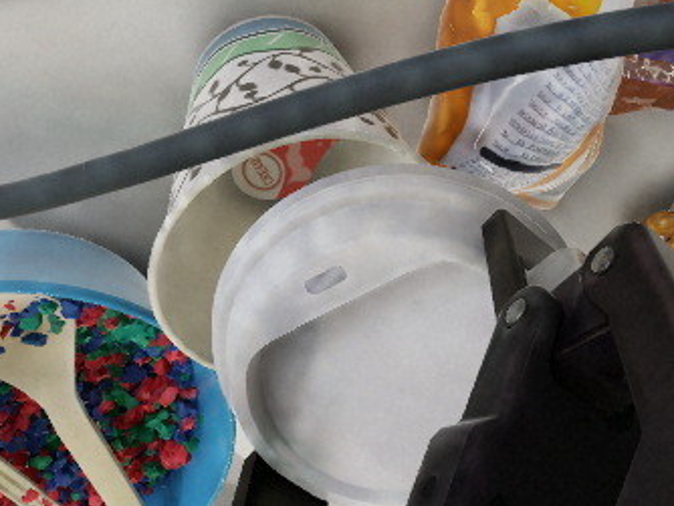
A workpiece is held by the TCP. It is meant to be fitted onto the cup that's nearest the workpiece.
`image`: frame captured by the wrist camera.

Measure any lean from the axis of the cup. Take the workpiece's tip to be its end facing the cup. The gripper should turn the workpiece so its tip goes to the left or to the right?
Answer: So the tip goes to the left.

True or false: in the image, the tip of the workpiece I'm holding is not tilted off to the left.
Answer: True

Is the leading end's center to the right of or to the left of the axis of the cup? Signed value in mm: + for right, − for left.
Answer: 17.0

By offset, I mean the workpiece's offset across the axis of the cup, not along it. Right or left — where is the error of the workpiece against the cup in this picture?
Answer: Right

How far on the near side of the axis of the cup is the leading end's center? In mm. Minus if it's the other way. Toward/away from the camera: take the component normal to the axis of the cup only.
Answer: 6.2

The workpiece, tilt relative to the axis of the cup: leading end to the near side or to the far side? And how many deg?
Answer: 11° to the far side

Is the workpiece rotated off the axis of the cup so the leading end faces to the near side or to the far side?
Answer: Far side

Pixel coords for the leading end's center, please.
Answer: [402, 333]

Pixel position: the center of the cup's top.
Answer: [312, 265]

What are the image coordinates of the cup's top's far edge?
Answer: [346, 368]

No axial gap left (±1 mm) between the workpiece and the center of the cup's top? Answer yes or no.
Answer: No

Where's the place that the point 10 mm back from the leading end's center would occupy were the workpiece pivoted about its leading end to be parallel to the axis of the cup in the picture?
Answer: [413, 365]

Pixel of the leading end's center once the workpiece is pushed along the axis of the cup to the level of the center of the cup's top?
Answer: [365, 229]
